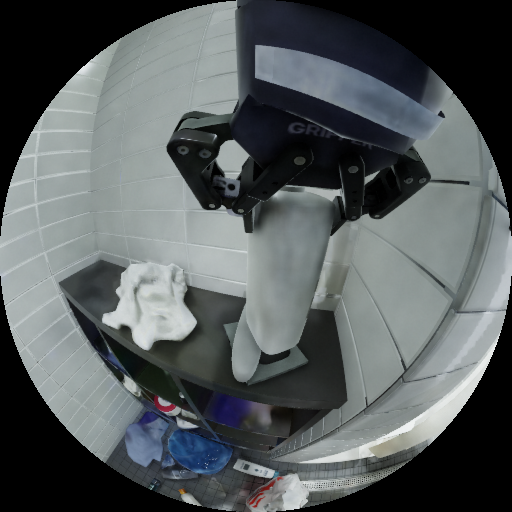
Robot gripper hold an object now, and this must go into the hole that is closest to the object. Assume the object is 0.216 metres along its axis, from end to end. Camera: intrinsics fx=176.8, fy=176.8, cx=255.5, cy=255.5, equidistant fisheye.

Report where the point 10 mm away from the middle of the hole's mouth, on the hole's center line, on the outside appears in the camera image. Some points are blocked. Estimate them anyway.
x=266, y=337
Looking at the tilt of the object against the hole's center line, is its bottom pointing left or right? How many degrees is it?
0°
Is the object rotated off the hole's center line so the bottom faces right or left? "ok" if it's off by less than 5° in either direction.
ok
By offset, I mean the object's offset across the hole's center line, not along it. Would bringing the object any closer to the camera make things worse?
Yes
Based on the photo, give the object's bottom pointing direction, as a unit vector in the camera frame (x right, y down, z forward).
[-0.04, 0.88, 0.47]
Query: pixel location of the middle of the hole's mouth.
x=265, y=342
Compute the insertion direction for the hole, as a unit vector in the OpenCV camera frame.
[-0.06, 0.93, 0.37]
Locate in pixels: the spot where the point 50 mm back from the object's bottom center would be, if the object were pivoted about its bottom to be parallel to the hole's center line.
x=275, y=303
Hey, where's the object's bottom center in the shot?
x=271, y=330
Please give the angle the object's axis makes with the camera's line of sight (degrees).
39°
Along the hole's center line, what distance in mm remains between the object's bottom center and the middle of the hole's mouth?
Can't tell exactly at this size: probably 23 to 53 mm. A closer look would settle it.
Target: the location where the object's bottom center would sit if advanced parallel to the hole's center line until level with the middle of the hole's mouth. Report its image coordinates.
x=268, y=346
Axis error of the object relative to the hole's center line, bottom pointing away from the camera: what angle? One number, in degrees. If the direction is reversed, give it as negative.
6
